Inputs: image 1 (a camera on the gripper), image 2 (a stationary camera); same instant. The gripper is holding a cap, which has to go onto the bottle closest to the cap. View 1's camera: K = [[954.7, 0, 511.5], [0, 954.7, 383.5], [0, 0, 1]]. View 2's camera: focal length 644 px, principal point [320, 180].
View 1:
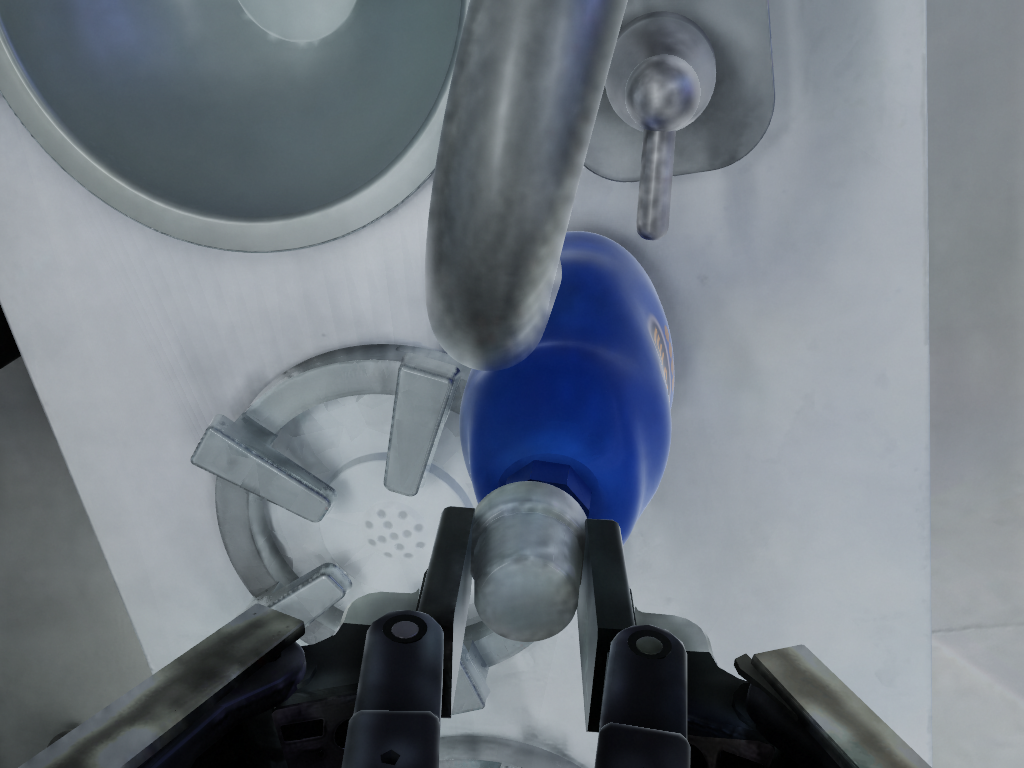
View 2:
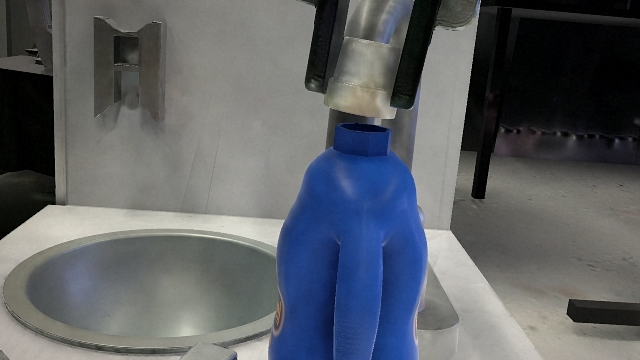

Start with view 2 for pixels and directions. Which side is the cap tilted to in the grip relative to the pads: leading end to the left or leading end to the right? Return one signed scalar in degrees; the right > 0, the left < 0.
-0.5

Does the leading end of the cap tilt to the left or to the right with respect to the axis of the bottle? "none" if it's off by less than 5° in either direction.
left

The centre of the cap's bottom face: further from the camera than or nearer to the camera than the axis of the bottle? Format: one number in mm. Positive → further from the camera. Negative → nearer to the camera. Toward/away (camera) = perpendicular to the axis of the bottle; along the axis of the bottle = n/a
0
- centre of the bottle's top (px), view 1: [543, 519]
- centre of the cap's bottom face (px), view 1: [529, 532]
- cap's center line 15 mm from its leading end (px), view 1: [527, 575]
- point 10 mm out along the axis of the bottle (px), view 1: [537, 546]
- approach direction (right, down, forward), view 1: [0.15, -0.41, 0.90]
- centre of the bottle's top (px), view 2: [363, 127]
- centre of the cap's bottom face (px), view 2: [358, 111]
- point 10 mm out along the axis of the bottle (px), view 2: [366, 98]
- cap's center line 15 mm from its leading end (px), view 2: [367, 67]
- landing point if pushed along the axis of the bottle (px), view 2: [357, 126]
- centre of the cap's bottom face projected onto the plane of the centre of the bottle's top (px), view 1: [532, 518]

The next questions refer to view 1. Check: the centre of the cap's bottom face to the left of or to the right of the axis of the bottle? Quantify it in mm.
2 mm left

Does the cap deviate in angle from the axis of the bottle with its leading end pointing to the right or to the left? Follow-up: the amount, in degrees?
6.2° left

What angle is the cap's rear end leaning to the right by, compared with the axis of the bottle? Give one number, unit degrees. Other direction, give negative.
6.2
